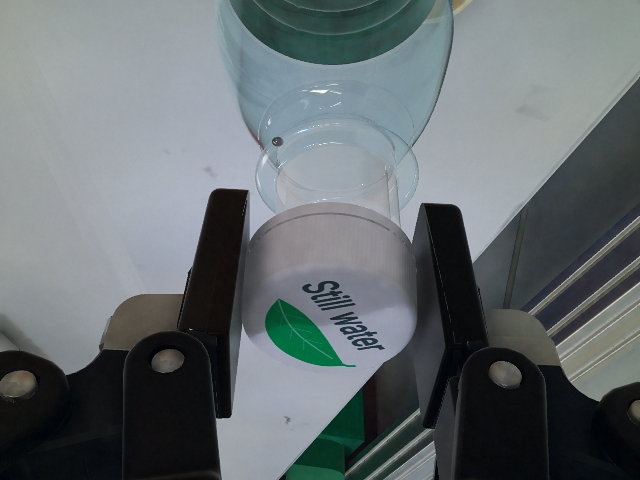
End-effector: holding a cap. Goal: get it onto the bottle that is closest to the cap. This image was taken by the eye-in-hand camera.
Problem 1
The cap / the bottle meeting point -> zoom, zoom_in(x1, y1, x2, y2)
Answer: zoom_in(230, 130, 460, 360)
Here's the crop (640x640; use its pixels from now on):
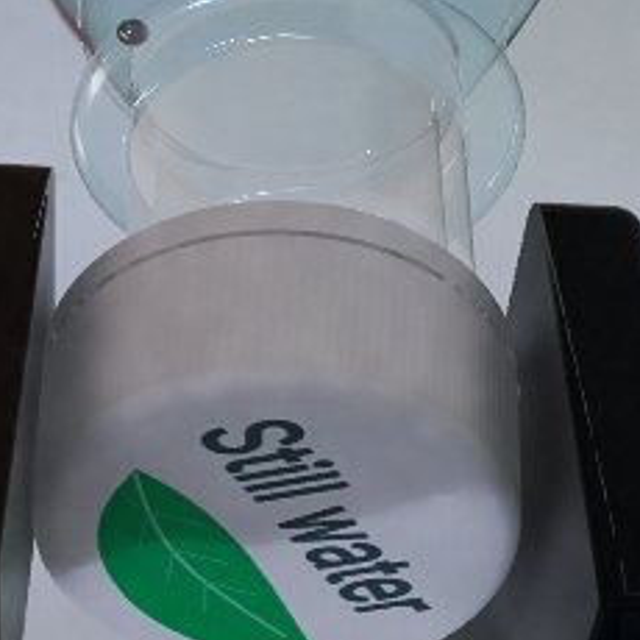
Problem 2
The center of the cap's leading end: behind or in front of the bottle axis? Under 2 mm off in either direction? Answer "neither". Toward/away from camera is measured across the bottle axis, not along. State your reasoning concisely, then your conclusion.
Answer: Leading end at [279, 371], bottle at [300, 304]
Gap along the axis ≈ 6.5 mm
Pushed straight on, it lands at [278, 297]
Its miss has a component of 8.2 px toward the viewer
Scale that way ≈ 8.45 px/mm
Offset = 8.2 / 8.45 = 1.0 mm
Final answer: neither
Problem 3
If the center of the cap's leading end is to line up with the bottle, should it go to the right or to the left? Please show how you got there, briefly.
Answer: Leading end at [279, 371], bottle at [300, 304]
Gap along the axis ≈ 6.5 mm
Pushed straight on, it lands at [278, 297]
Its miss has a component of 21.9 px to the left
Scale that way ≈ 13.91 px/mm
Offset = 21.9 / 13.91 = 1.6 mm
Final answer: Right
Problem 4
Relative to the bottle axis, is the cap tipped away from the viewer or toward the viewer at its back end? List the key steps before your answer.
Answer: Leading end at [279, 371]
10 mm back along its center line: [276, 481]
If it were straight, that would be at [280, 493]
The difference has a component of 10.4 px toward the viewer
At about 8.03 px/mm, that's 10.4 / 8.03 = 1.3 mm
Its back end leans asin(1.3 / 10) = 7° that way, so its leading end points away from the viewer
Final answer: Toward
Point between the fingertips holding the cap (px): [280, 277]
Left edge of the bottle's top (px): [123, 307]
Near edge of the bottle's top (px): [299, 189]
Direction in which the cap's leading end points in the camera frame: [0.03, -0.71, 0.70]
